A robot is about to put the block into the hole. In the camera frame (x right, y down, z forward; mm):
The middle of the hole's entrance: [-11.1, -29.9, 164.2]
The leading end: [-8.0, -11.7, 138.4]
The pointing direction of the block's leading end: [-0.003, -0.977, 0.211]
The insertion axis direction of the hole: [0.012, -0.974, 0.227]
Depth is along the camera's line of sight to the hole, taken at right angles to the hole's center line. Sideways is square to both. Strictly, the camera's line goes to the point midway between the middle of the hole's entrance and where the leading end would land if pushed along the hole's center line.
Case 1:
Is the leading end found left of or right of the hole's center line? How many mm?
right, 1.8 mm
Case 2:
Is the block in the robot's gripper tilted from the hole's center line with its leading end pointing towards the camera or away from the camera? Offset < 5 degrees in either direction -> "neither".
neither
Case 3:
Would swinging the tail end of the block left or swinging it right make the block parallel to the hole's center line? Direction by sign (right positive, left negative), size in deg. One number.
-1
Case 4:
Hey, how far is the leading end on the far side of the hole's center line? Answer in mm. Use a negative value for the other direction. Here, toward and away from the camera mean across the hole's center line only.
-21.2
